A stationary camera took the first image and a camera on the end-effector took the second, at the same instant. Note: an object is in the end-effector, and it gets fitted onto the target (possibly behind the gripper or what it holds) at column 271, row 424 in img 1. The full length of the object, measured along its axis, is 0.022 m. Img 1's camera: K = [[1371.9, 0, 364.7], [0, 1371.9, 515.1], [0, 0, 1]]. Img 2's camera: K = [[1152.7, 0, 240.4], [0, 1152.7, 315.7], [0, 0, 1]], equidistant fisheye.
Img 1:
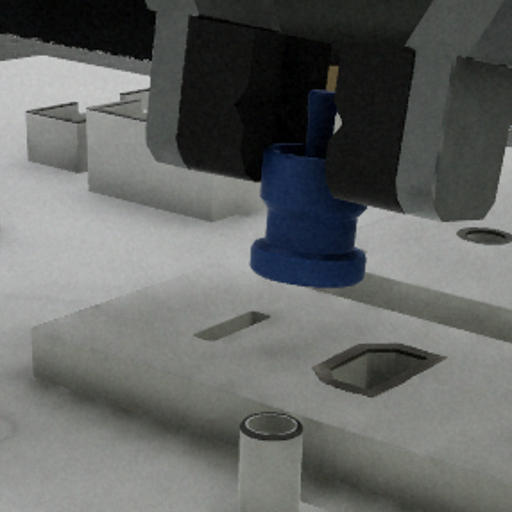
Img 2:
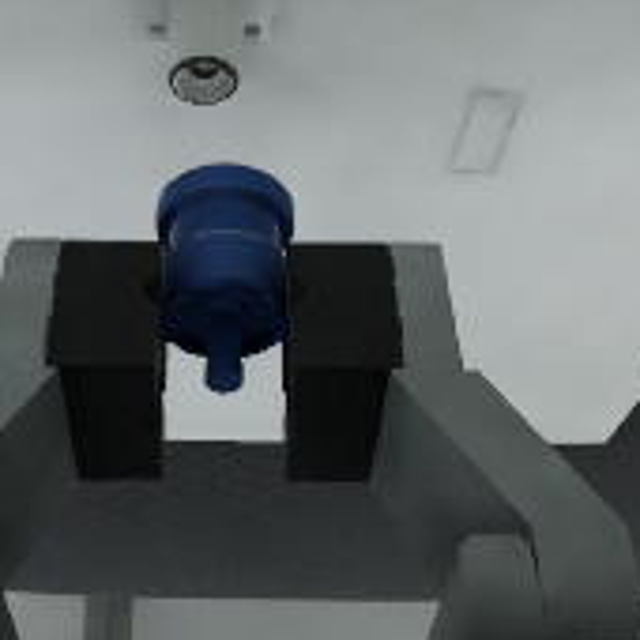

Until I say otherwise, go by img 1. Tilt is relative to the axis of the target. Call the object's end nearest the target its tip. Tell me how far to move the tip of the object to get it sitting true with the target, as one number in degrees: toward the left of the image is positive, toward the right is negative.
-3.1°

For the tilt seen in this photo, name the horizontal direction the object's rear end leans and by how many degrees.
Right, 3.1°

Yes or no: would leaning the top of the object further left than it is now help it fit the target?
yes

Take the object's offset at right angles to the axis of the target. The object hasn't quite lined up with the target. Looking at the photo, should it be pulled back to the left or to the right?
It should be pulled back to the left.

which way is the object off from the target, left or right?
right

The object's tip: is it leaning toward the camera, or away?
toward

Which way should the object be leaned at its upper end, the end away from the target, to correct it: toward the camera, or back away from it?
Toward the camera

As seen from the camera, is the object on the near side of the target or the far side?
far

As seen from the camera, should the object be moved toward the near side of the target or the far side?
near

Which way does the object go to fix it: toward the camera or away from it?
Toward the camera, 1 mm.
